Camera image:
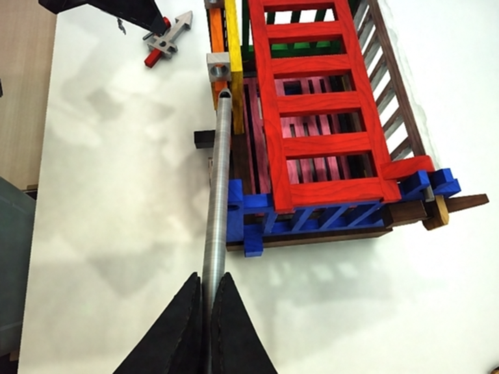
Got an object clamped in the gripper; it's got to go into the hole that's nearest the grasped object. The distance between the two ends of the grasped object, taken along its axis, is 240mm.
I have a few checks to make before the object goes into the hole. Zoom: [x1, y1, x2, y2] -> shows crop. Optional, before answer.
[160, 40, 260, 140]
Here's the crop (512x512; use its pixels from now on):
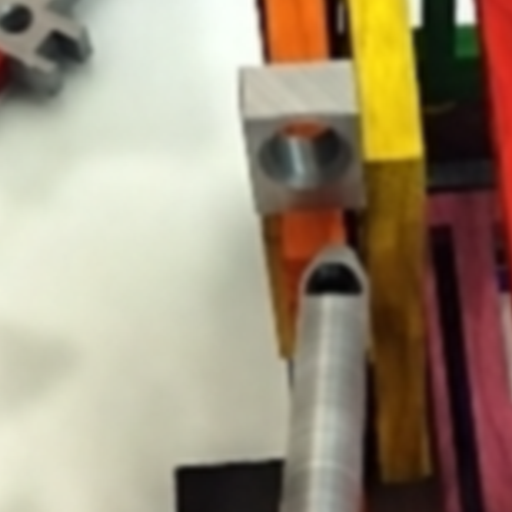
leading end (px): [337, 258]
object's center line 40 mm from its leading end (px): [322, 479]
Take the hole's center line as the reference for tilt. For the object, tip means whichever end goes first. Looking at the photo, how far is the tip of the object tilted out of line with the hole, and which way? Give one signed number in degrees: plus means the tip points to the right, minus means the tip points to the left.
5°
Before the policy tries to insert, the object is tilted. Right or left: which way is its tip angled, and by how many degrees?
Right, 5 degrees
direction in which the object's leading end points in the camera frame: [-0.01, -0.76, 0.65]
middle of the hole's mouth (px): [305, 156]
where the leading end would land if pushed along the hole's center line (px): [328, 154]
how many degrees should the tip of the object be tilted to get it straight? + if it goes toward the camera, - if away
+20°
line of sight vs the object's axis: 33 deg
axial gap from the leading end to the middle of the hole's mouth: 15.3 mm
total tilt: 21 deg
